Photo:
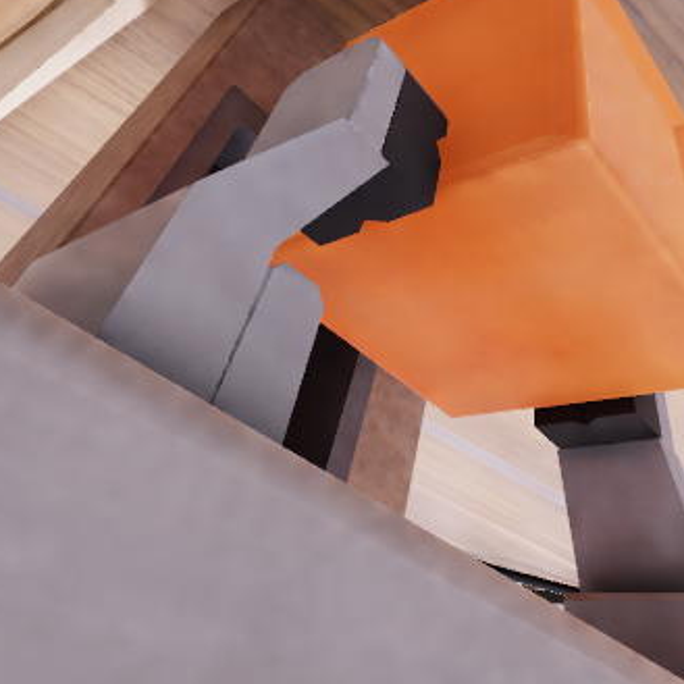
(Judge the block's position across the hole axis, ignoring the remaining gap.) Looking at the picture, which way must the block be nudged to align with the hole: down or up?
Down
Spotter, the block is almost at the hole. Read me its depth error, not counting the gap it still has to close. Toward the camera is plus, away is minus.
-5.1 mm
